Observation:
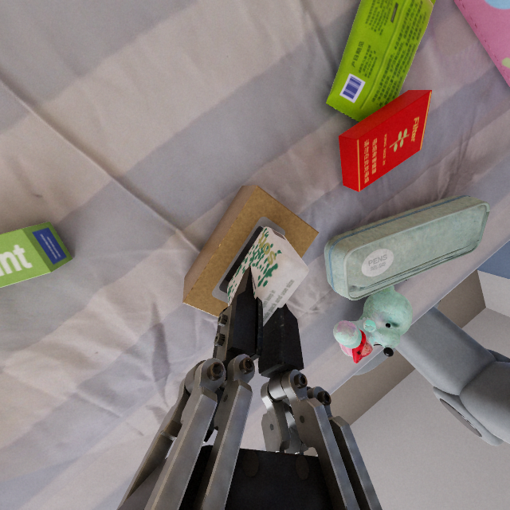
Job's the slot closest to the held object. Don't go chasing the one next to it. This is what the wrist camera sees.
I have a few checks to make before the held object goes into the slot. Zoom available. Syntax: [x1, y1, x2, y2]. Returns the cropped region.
[160, 150, 320, 310]
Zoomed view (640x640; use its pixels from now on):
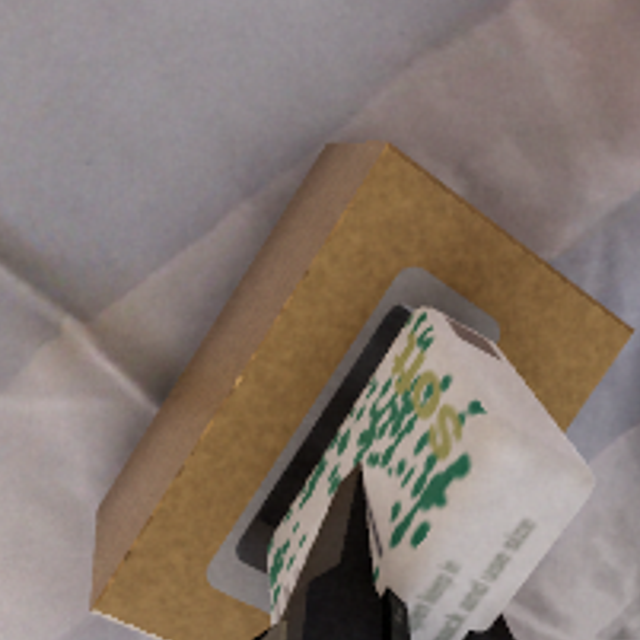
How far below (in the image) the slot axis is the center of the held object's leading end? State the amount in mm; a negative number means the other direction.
-3.8
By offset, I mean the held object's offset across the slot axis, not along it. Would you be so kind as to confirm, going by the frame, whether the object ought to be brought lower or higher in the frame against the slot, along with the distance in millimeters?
Lower, 3.8 mm
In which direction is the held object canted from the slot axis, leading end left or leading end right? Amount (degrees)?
7° right
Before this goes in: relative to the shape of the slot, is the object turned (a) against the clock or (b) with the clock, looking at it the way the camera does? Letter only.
a
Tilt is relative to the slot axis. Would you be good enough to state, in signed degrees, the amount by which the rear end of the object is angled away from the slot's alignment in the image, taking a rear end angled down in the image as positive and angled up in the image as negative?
+8°
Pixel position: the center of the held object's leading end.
(376, 448)
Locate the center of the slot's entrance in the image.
(354, 453)
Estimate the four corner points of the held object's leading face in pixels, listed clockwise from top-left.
(418, 299), (496, 343), (340, 576), (264, 545)
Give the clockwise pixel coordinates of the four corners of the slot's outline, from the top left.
(397, 297), (478, 352), (314, 597), (228, 556)
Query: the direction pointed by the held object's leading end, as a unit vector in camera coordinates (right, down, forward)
[-0.15, -0.44, 0.89]
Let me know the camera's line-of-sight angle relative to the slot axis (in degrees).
24
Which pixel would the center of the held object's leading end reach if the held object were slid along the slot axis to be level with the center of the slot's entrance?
(365, 434)
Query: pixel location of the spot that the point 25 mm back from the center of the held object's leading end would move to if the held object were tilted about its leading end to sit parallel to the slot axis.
(419, 499)
